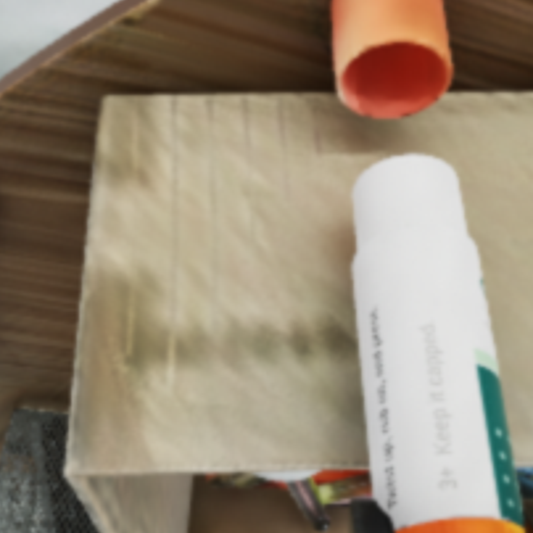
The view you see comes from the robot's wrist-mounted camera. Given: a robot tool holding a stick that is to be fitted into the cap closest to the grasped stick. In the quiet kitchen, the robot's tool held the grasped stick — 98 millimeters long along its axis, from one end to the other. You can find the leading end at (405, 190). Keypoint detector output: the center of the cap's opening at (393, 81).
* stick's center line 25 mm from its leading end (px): (417, 284)
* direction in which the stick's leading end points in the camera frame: [-0.04, -0.87, 0.49]
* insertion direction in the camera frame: [-0.03, -0.90, 0.43]
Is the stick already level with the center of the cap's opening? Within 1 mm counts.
no
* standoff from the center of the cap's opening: 24.7 mm
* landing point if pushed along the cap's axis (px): (396, 102)
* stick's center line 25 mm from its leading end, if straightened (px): (414, 288)
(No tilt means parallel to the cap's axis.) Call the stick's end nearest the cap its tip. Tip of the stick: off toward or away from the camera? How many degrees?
Away, 3.8°
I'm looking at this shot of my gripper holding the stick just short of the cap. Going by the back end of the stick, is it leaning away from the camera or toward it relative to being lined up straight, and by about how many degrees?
Toward the camera, 3.8°
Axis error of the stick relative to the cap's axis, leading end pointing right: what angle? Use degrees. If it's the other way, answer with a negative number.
-1.4
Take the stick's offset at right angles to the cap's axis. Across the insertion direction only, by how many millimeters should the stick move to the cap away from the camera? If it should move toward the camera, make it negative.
-7.4 mm
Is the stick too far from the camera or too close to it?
Too far from the camera, by 7.4 mm.
